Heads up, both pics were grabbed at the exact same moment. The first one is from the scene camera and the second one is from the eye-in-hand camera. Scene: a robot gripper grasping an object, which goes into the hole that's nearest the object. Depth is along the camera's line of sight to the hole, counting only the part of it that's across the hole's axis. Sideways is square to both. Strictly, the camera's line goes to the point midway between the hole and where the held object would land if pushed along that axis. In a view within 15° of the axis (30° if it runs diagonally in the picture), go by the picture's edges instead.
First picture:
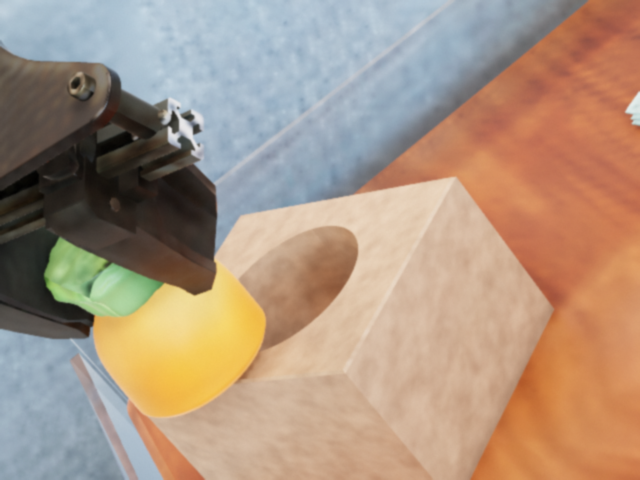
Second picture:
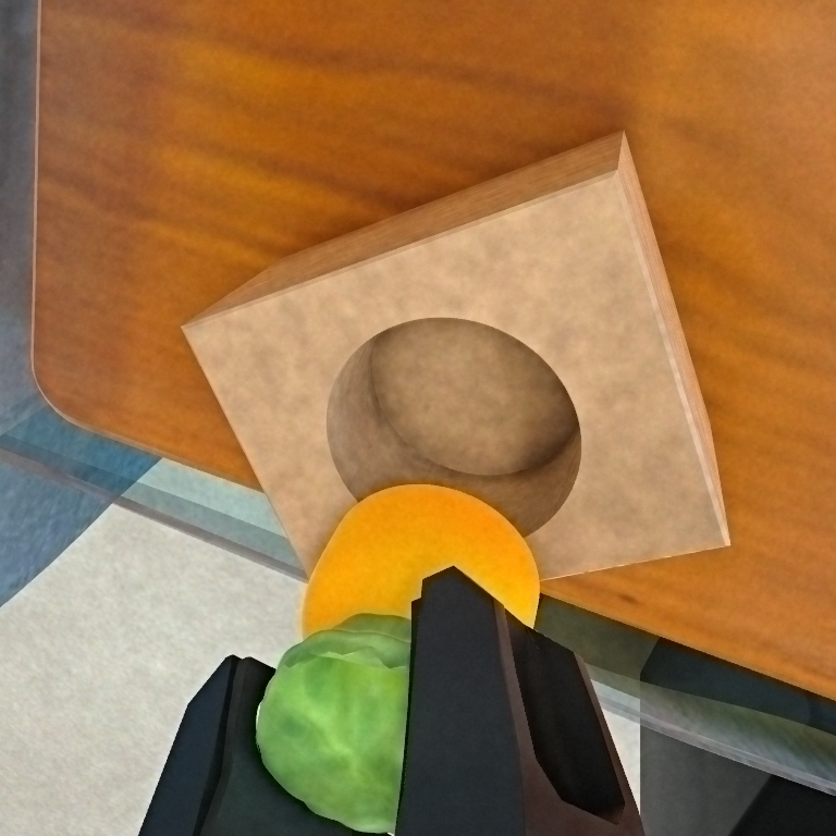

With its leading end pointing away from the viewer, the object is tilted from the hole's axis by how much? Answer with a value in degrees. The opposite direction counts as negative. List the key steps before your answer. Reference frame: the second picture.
If it were straight, the object would be seen about 38° from end-on
It's seen about 37° from end-on
Its tail end leans 38 - 37 = 1° toward the viewer, so its leading end points away from the viewer
So: 1
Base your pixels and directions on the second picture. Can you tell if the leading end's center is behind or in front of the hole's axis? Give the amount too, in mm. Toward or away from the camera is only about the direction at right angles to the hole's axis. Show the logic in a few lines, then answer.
The second picture: leading end at (433, 574), hole at (449, 441)
The first picture: leading end at (203, 363), hole at (284, 289)
Let g be the gap along the axis, d the offset away from the second picture's camera, and s the offset to the right in the second picture
s ≈ 5.8 mm
In the second picture it looks 22.1 mm out along the axis: 0.49 g + 0.87 d - 0.04 s = 22.1
In the first picture it looks -1.3 mm out along the axis: 0.89 g + 0.03 d - 0.46 s = -1.3
Solving: g = 0.7 mm, d = 25.3 mm
So: behind, 25.3 mm
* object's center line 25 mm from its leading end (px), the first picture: (141, 288)
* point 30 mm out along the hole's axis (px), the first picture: (210, 199)
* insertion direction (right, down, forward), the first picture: [0.56, 0.69, 0.46]
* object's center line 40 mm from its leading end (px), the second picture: (367, 746)
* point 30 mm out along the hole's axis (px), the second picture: (402, 545)
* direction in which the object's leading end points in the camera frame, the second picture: [0.23, -0.40, 0.89]
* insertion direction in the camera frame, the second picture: [0.23, -0.42, 0.88]
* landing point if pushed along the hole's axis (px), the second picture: (434, 571)
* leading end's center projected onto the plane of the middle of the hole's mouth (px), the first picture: (205, 365)
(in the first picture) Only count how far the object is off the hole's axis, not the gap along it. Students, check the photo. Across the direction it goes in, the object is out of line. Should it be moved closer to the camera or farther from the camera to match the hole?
Farther
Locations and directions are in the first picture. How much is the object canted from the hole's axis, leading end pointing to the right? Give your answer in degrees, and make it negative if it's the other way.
-1
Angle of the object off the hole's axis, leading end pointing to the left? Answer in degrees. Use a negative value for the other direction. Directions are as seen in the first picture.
1
